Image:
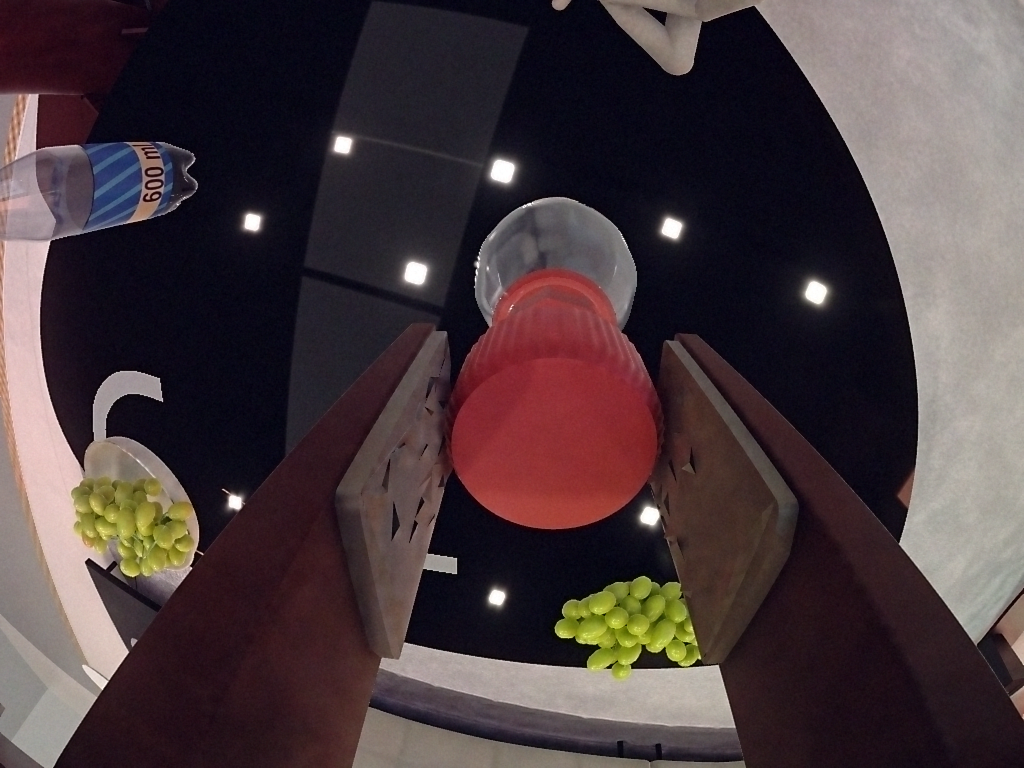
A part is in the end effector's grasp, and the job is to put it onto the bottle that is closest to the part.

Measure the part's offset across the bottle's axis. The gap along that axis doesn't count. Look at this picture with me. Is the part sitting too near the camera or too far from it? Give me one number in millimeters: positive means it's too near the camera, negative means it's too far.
+3 mm

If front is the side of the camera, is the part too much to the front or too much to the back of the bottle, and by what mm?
Too much to the front, 3 mm.

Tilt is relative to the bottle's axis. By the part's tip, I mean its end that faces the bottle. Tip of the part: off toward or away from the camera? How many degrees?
Toward, 3°
